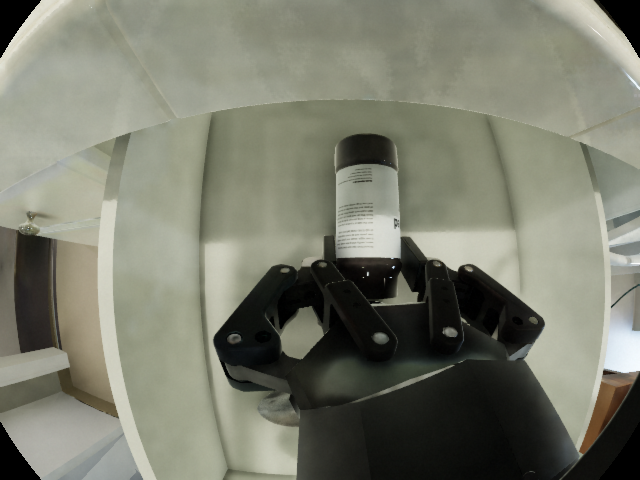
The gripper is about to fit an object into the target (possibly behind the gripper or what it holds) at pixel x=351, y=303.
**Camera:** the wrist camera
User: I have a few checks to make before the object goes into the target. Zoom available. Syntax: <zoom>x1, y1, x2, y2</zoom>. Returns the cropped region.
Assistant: <zoom>260, 90, 500, 330</zoom>
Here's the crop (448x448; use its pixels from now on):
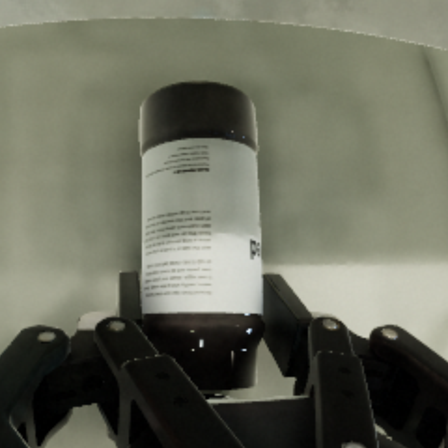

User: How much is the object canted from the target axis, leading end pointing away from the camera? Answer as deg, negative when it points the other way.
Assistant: 1

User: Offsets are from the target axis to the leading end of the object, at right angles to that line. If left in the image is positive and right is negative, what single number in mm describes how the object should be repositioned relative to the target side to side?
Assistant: +11 mm

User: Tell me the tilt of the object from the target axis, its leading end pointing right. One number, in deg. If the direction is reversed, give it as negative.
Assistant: -1

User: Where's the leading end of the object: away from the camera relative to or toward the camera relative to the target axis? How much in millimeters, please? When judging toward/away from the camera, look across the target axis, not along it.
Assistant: Can't tell exactly from this view: probably between 11 mm toward and 13 mm away. A closer look or another angle would help.

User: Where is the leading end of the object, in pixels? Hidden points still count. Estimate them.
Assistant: (200, 384)

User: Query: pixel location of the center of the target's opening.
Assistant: (170, 398)

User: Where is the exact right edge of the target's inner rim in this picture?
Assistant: (228, 398)

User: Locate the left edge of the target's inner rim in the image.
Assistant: (112, 397)

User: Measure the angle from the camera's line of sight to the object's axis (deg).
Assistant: 84°

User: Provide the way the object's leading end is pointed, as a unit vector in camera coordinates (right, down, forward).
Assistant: [-0.02, 0.99, -0.12]

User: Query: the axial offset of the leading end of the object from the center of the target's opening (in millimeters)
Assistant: 5 mm

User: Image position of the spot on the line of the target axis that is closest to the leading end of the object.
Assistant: (170, 384)

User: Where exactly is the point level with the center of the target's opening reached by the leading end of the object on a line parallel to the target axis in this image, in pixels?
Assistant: (200, 397)
